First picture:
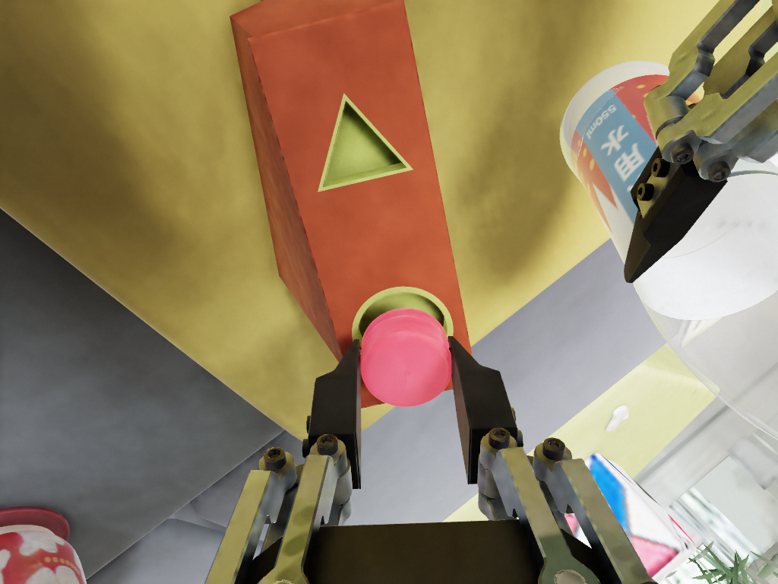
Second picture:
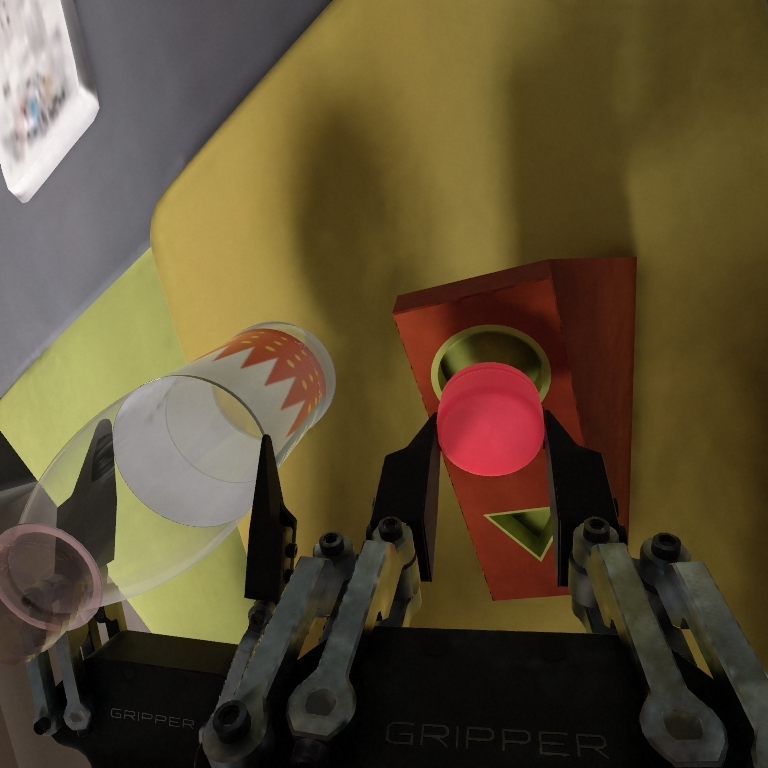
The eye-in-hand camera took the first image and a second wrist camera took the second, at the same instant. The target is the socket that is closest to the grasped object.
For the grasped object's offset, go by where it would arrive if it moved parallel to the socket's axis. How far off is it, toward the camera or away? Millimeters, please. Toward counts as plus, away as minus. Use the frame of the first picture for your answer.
+2 mm
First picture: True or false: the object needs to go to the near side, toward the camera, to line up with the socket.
False
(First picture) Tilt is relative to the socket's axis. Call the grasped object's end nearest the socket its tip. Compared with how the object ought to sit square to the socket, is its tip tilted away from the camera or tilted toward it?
Toward it
